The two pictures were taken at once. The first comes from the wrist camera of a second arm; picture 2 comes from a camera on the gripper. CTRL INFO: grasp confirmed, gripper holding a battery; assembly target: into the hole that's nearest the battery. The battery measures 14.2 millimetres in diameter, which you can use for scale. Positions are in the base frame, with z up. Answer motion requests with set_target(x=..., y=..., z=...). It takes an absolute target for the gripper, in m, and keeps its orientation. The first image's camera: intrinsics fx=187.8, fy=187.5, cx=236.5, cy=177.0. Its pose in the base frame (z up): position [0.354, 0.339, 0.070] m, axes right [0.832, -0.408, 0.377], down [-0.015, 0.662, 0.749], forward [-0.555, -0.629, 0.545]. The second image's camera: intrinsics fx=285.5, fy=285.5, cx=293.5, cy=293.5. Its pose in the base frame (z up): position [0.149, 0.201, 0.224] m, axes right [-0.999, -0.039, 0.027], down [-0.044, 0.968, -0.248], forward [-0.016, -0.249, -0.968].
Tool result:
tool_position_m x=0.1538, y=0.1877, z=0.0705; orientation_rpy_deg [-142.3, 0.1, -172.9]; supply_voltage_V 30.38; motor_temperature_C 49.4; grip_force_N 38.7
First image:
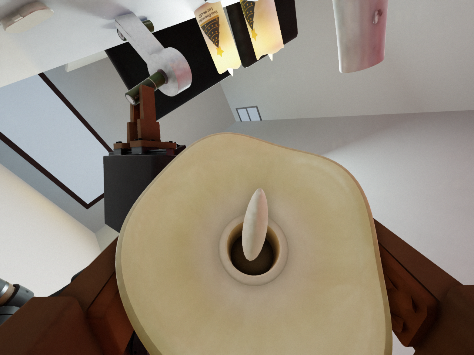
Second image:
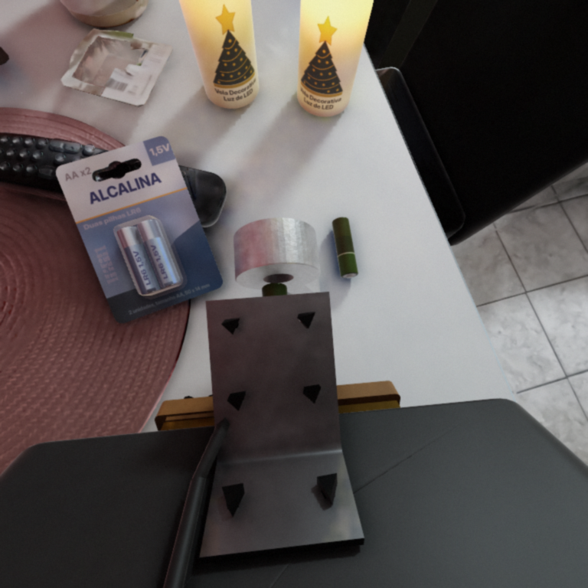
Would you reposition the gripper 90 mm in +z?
set_target(x=0.1538, y=0.1877, z=0.1605)
